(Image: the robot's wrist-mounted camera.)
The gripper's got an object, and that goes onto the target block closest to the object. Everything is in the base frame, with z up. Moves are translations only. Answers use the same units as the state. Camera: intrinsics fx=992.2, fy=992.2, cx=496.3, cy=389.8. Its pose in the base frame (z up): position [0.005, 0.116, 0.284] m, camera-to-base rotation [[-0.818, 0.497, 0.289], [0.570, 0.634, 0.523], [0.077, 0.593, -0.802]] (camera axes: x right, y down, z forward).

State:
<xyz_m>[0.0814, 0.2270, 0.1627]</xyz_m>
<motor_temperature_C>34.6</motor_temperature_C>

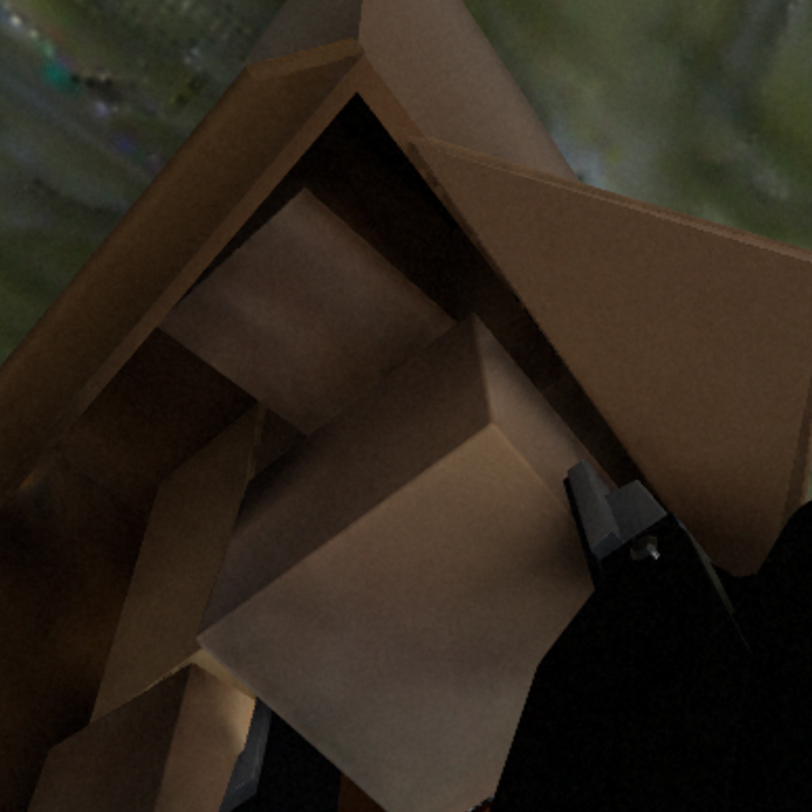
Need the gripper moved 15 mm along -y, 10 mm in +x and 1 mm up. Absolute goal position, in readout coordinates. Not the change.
[0.0914, 0.2120, 0.1637]
